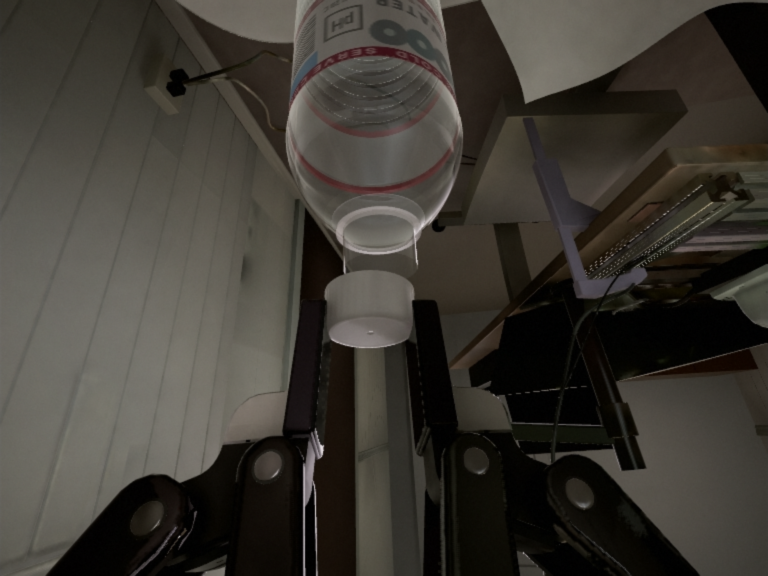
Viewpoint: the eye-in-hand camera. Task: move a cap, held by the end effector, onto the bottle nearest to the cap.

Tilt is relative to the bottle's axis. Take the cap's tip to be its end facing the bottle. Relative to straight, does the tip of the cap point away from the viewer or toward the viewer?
away
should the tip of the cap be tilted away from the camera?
no
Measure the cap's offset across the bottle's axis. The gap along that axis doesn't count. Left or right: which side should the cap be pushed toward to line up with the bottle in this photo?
right
